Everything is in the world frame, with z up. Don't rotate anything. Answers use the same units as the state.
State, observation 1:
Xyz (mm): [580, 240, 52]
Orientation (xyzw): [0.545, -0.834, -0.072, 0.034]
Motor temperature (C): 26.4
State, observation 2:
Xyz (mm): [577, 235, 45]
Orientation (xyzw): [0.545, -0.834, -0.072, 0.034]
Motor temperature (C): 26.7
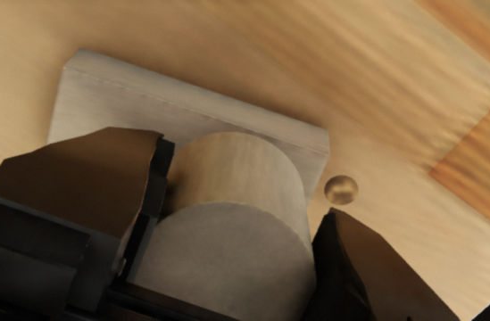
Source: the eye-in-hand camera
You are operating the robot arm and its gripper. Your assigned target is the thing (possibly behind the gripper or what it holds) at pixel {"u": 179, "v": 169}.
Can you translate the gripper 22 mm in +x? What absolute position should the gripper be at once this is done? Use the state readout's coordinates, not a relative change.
[599, 235, 45]
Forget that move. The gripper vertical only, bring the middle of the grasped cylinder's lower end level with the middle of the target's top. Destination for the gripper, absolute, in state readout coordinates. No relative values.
[577, 235, 29]
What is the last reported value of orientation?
[0.545, -0.834, -0.072, 0.034]
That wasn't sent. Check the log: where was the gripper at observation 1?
[580, 240, 52]
